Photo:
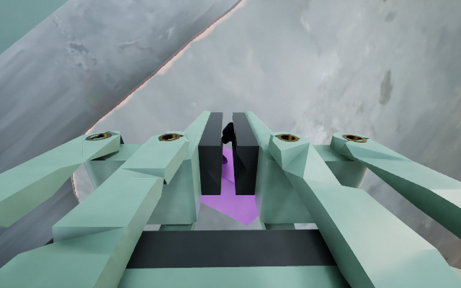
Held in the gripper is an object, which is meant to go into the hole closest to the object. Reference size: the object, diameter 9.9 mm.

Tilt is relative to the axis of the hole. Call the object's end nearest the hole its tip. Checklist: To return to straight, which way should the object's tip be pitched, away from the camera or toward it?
The tip should be pitched 18.6° toward the camera.

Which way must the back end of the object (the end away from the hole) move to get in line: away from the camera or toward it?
Away from the camera

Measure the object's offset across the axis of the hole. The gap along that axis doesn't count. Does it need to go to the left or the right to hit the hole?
right

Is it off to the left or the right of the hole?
left
